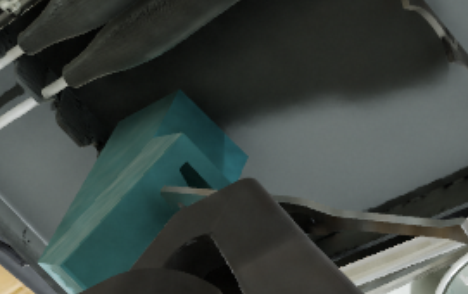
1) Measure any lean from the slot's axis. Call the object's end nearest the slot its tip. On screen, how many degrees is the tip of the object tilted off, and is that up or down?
5°, up

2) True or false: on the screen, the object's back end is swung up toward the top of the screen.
False

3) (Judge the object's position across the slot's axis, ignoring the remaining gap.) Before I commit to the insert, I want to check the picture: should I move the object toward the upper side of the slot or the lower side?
Move it toward the upper side in the picture.

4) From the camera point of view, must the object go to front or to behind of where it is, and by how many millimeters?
To behind, 5.5 mm

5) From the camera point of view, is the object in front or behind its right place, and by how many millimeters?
In front, 5.5 mm

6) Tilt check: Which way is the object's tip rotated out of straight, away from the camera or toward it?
The tip is rotated 14° toward the camera.
